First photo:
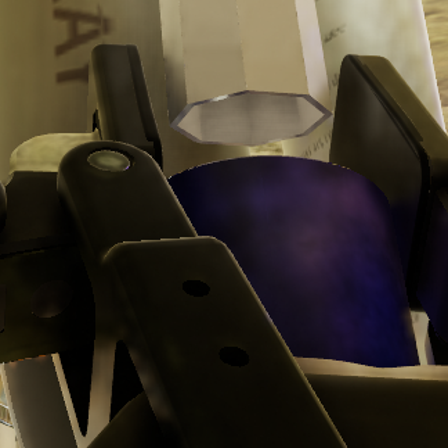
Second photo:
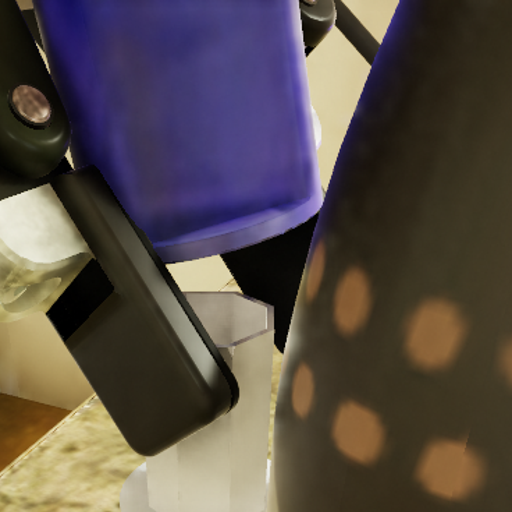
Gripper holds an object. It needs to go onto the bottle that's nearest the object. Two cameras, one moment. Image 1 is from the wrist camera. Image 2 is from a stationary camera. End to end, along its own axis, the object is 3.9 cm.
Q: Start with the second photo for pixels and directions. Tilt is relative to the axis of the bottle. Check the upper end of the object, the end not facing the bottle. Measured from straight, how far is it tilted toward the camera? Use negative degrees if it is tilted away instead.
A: -5°
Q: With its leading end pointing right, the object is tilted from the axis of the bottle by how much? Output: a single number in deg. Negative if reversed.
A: 11
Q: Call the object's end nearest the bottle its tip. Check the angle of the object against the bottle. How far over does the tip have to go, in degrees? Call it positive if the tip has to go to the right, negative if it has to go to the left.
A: -11°
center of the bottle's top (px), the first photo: (249, 120)
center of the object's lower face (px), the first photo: (259, 218)
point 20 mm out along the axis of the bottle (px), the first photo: (265, 258)
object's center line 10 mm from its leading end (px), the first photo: (267, 286)
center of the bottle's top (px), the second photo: (206, 317)
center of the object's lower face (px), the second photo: (207, 227)
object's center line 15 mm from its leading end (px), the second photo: (186, 118)
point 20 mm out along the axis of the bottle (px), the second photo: (205, 188)
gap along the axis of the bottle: 14.4 mm
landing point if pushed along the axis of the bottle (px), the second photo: (208, 318)
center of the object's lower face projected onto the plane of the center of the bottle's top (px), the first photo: (248, 121)
